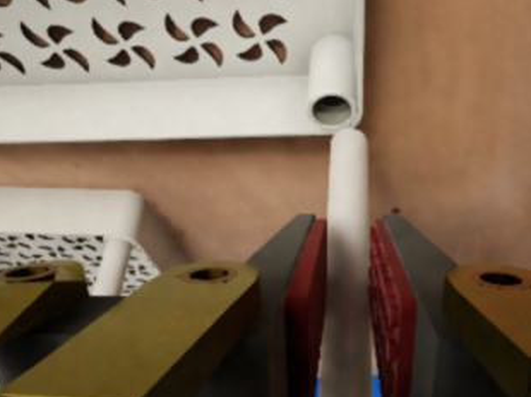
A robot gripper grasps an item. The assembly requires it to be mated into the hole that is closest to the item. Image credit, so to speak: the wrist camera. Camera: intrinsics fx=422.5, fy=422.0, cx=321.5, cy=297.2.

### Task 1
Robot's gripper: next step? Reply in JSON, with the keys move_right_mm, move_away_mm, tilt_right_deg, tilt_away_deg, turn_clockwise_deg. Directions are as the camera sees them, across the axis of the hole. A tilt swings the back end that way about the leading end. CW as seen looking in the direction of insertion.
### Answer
{"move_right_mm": -5.8, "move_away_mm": -9.7, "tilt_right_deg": 0, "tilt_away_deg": 9, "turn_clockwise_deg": 0}
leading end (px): (349, 143)
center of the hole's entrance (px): (332, 112)
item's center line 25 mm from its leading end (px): (348, 197)
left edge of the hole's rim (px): (312, 112)
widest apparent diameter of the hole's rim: 39 px
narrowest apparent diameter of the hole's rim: 30 px
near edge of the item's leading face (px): (349, 127)
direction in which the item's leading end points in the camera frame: [0.04, -0.85, 0.52]
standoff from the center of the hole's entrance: 3.7 mm
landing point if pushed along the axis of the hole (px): (349, 134)
